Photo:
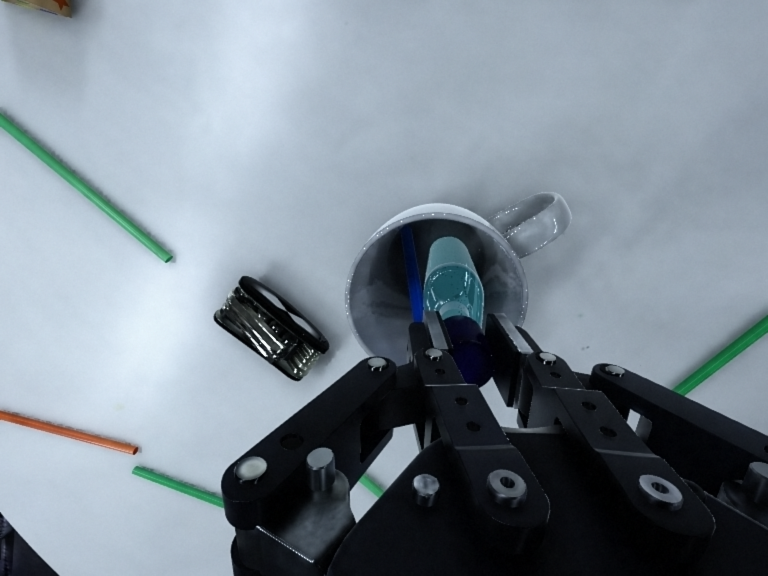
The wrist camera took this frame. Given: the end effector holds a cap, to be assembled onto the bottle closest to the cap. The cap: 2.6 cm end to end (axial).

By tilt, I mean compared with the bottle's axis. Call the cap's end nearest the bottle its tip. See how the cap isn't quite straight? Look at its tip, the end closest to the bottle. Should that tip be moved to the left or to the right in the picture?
Right

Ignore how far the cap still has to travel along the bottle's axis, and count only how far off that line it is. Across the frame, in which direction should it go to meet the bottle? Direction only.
left

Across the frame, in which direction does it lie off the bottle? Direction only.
right

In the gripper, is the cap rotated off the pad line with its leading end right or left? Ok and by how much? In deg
right, 3°

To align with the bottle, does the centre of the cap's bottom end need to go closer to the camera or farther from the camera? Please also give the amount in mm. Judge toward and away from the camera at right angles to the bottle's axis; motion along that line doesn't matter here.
closer, 2.7 mm

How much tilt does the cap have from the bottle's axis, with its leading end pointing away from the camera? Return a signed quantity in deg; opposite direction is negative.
-2

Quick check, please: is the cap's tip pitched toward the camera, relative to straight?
Yes

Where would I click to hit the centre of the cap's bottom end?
[457, 337]

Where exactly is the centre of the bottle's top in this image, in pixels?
[453, 315]

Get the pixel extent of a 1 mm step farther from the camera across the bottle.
1.8

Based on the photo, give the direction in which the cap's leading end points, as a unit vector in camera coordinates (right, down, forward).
[0.06, -0.34, 0.94]

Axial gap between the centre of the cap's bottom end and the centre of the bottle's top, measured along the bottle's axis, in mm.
19.3 mm

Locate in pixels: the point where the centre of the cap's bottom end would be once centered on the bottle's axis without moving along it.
[455, 331]

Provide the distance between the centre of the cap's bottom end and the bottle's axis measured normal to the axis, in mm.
2.9 mm
